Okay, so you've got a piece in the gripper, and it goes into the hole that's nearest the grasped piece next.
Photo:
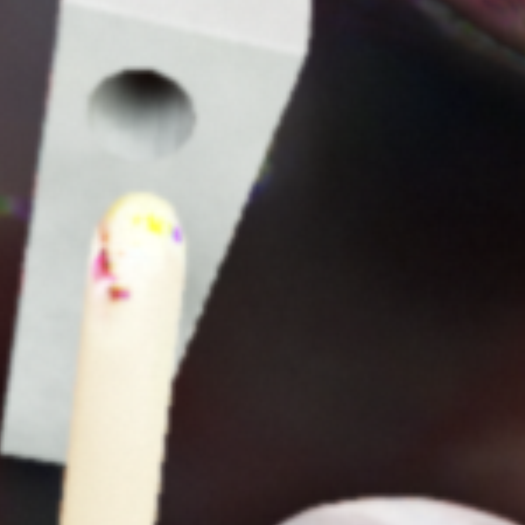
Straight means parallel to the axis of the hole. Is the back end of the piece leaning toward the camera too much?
No
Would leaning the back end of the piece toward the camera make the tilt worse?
No
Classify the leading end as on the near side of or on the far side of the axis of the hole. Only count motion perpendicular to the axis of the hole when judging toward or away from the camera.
far side
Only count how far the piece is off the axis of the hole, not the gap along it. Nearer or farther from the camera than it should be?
farther
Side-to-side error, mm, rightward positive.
1.1 mm
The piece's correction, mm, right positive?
-1.1 mm
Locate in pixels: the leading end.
x=143, y=205
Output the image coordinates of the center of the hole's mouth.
x=140, y=117
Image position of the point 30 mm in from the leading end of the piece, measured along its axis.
x=112, y=482
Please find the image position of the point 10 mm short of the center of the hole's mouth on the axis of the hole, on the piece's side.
x=131, y=204
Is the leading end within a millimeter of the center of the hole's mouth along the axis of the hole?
no
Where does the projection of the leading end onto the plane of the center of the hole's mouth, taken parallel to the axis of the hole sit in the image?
x=147, y=160
